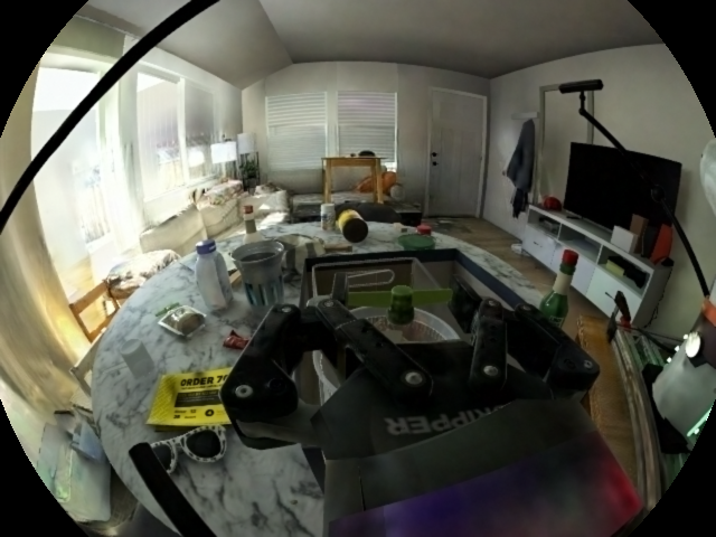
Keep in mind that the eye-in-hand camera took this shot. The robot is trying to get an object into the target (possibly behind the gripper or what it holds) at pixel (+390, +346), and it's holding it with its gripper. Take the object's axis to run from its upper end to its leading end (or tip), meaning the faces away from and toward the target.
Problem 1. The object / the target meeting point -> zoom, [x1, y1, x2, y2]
[260, 230, 560, 530]
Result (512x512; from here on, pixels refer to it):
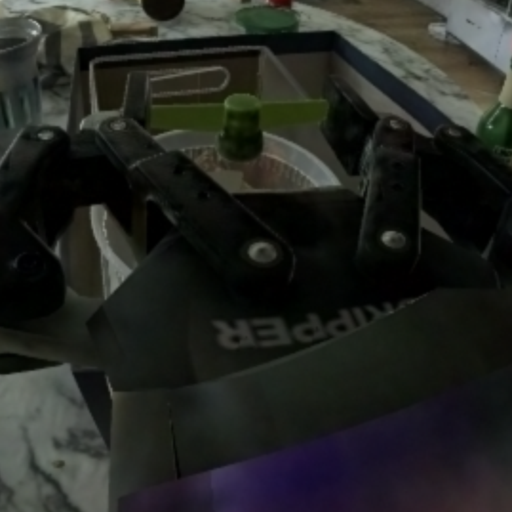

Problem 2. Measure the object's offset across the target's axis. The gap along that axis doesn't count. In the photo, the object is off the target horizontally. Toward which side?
The right side

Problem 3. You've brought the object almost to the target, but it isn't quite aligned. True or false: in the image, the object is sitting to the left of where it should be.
False

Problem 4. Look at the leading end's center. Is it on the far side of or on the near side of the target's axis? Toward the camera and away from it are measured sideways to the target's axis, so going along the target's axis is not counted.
near side

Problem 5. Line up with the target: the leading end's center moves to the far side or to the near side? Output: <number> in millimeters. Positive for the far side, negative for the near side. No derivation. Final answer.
12
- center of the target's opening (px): [222, 197]
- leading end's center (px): [238, 151]
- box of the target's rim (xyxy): [98, 128, 344, 300]
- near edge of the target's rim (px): [209, 300]
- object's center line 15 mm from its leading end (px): [241, 117]
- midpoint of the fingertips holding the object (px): [235, 89]
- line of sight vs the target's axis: 47.6°
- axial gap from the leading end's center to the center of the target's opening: 35 mm
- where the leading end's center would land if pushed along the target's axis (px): [231, 216]
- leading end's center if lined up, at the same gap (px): [228, 133]
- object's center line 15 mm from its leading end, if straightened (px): [241, 117]
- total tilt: 0.6°
